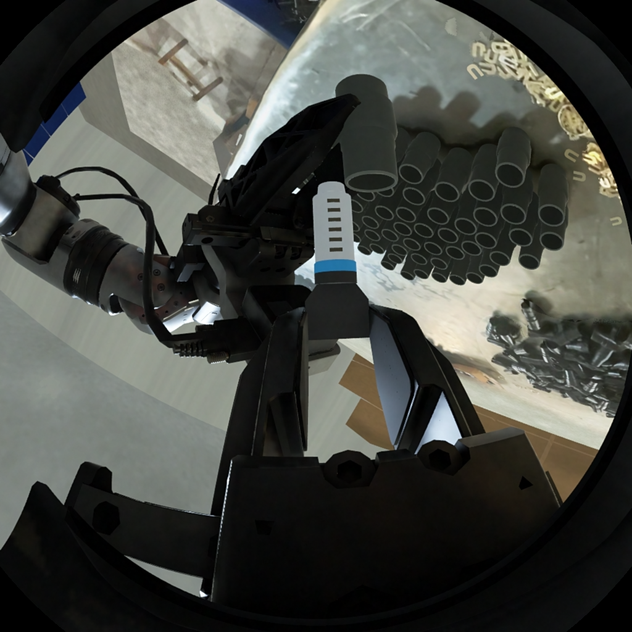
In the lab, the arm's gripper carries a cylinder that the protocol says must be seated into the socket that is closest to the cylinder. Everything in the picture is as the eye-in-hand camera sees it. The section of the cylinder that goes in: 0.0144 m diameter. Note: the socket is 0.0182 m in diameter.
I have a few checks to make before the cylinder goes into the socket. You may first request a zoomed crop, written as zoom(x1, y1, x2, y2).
zoom(230, 100, 440, 310)
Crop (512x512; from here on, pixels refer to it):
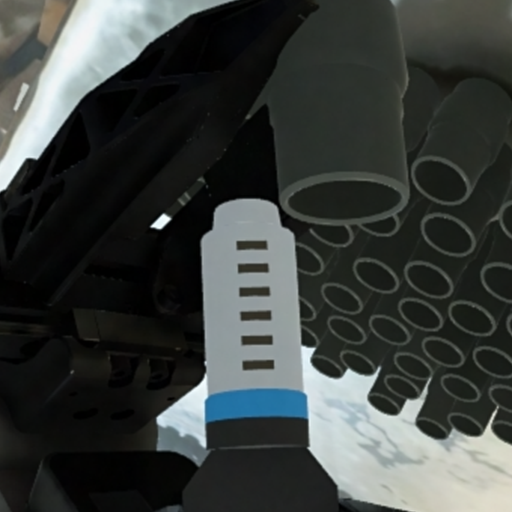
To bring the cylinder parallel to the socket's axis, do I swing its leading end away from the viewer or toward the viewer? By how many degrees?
0°
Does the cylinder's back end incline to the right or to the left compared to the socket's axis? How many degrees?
0°
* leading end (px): (246, 211)
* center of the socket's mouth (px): (344, 203)
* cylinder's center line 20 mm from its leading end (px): (252, 331)
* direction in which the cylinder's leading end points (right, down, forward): [-0.04, -1.00, -0.05]
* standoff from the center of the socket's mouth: 1.3 mm
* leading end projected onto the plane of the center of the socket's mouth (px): (245, 203)
